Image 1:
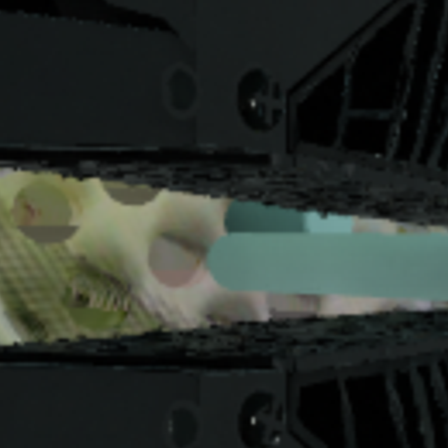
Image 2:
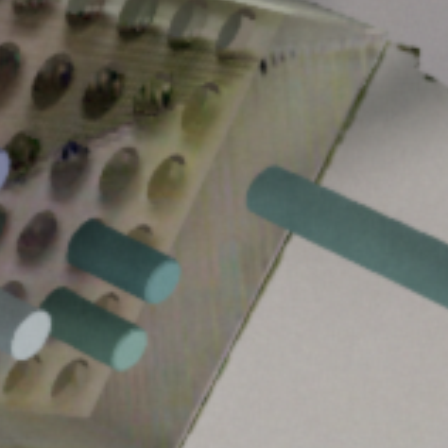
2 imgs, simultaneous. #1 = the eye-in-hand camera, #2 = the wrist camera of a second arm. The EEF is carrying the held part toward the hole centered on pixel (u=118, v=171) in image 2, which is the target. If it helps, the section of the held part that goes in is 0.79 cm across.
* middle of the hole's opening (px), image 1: (179, 259)
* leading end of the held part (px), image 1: (234, 261)
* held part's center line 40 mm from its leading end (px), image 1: (432, 267)
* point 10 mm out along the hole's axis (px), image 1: (219, 260)
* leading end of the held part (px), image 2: (262, 188)
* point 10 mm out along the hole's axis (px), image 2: (161, 191)
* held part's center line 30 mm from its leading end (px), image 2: (405, 256)
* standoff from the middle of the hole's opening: 26 mm
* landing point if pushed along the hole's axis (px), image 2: (148, 136)
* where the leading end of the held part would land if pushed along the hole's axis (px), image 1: (126, 258)
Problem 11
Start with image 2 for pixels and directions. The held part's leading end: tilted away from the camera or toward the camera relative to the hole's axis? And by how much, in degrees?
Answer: 0 degrees
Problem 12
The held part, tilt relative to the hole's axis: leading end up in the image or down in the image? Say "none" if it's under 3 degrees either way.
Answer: none
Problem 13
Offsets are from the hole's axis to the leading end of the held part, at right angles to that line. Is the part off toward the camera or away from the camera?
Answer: away from the camera
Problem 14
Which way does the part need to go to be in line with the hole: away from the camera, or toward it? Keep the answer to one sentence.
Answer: It needs to go toward the camera.
